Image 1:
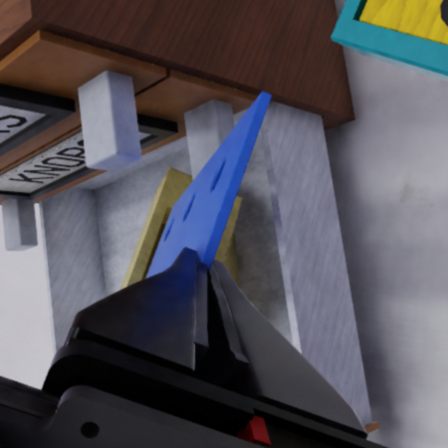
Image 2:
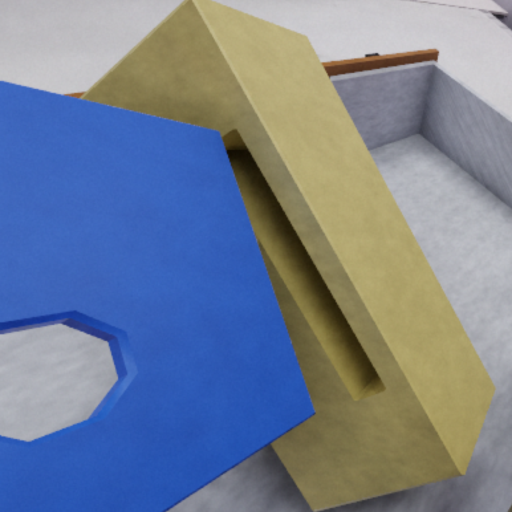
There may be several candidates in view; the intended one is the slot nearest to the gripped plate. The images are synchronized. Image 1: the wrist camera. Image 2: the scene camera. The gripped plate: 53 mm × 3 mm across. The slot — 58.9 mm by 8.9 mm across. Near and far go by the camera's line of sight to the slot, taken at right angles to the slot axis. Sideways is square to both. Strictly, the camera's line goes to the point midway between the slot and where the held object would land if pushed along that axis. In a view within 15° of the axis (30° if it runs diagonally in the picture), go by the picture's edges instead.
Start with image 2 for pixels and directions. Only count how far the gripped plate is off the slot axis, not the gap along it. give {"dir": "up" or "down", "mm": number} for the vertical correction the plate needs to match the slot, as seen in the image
{"dir": "down", "mm": 3.6}

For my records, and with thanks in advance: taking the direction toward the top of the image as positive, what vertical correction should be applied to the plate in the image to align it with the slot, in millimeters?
-3.6 mm

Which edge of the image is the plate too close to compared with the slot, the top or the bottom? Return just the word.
top

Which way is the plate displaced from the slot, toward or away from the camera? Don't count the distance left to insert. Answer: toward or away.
toward

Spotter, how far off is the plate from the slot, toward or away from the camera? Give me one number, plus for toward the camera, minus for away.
+1.8 mm

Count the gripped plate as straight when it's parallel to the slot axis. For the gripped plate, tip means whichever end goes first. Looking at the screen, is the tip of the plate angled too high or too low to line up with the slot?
Too low

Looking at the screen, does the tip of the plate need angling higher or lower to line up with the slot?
Higher
